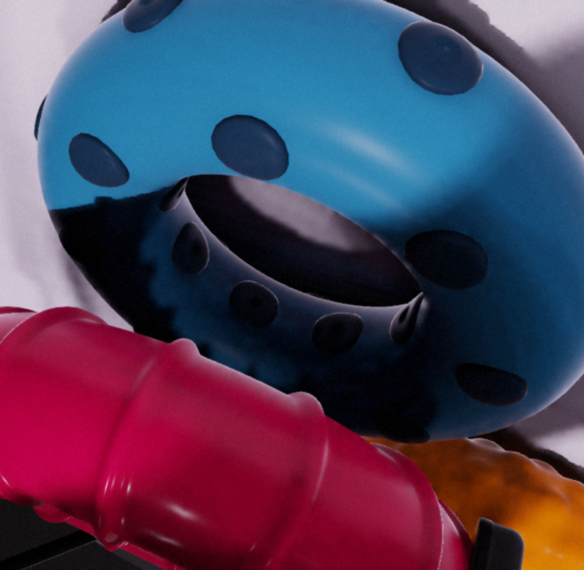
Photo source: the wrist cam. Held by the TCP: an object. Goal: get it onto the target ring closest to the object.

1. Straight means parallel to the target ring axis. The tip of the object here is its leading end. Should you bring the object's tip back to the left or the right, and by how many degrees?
The right, 3°

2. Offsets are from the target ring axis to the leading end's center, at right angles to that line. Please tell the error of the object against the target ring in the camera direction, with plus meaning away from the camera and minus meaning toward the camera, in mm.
+20 mm

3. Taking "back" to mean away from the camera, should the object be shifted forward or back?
forward

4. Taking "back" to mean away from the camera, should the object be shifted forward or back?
forward

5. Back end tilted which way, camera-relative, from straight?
Away from the camera.
